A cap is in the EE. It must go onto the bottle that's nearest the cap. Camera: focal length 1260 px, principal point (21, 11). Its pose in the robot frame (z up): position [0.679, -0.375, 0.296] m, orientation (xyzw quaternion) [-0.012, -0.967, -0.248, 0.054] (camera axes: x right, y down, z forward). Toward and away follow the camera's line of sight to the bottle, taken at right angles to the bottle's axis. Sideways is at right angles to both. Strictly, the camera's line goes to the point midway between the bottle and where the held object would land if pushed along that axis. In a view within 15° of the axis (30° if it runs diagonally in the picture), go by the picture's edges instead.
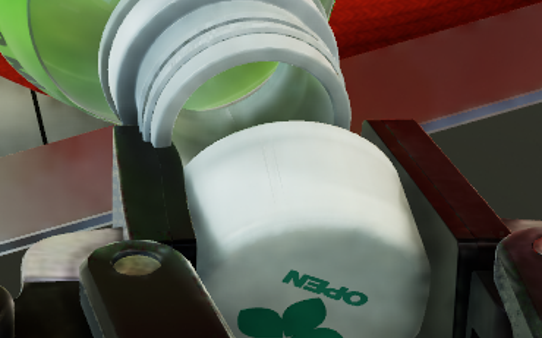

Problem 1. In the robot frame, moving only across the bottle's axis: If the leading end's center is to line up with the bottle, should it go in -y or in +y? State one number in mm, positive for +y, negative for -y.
-8
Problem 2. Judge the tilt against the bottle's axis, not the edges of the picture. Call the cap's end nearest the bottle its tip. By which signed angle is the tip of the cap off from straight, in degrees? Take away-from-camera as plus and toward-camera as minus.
-3.1°
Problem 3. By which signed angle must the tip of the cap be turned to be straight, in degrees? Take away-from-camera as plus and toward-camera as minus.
+3.1°
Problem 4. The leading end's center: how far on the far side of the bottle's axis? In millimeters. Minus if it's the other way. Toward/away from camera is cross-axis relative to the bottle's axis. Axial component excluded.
8
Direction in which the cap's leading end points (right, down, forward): [0.00, -0.58, 0.82]
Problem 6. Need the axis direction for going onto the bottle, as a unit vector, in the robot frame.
[0.00, 0.00, -1.00]
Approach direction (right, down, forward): [-0.11, -0.48, 0.87]
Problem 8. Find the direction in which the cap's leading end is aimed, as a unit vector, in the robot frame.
[-0.11, -0.11, -0.99]
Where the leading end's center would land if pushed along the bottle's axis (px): (269, 183)
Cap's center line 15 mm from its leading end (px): (302, 297)
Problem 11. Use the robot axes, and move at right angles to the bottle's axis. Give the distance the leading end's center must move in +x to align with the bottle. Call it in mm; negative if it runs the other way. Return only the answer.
3
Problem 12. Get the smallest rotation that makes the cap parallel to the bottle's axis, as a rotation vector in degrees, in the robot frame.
[6, -6, 0]
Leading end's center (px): (280, 207)
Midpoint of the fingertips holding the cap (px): (261, 190)
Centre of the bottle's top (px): (253, 134)
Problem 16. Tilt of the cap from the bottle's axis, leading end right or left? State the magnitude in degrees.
Right, 8.3 deg
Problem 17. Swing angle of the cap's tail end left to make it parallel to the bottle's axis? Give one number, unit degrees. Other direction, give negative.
-8.3
